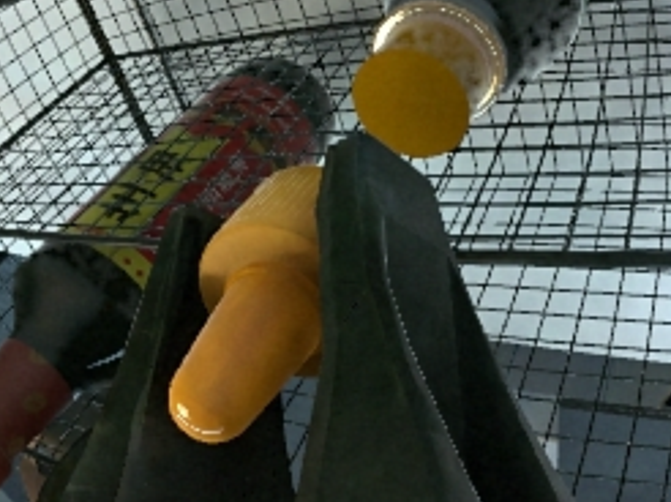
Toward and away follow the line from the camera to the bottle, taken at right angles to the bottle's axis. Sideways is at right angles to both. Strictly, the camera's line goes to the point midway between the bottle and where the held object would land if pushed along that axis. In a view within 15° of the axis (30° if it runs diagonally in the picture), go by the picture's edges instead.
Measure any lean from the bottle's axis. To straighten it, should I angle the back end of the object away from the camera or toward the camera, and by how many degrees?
Away from the camera, 10 degrees

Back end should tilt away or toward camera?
away

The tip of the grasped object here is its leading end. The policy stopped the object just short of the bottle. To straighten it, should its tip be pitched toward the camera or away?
Its tip should be pitched toward the camera.

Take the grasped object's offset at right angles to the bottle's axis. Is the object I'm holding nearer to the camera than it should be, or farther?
It's farther than it should be.

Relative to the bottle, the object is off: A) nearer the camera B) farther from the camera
B

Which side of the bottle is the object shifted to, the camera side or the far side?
The far side, 10.2 mm.
